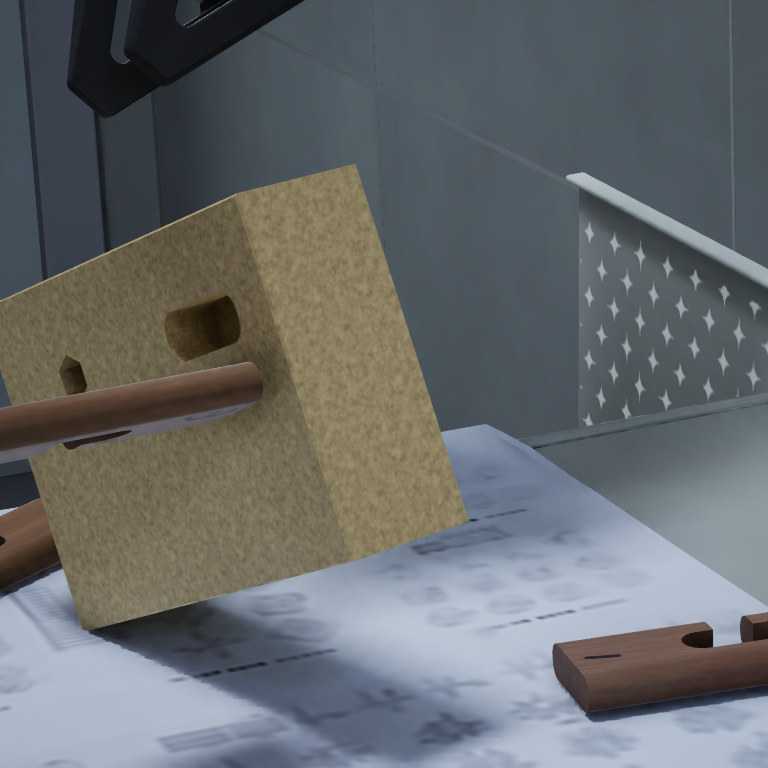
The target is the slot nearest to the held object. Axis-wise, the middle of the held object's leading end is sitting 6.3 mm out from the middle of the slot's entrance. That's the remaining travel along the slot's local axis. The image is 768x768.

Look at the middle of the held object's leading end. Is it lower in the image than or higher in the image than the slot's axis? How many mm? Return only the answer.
Lower, 16.6 mm

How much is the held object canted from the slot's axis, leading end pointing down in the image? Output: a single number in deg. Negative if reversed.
+5

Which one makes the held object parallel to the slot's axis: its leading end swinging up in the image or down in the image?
Up

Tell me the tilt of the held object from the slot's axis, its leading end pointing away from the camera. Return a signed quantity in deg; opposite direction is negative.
-3

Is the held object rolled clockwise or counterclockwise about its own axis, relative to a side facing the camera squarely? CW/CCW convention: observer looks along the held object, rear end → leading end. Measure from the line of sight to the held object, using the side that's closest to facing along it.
Counterclockwise

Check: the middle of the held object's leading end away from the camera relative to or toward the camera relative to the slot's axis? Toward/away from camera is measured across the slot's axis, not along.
Toward

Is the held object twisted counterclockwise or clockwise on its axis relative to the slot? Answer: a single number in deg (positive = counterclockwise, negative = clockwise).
+3

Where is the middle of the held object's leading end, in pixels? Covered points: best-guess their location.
(231,392)

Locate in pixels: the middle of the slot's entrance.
(201,327)

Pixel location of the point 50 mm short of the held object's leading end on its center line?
(44,427)

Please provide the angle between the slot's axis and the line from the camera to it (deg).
56°

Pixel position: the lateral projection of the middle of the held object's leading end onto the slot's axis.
(180,333)

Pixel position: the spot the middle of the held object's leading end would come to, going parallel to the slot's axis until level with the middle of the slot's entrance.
(252,385)
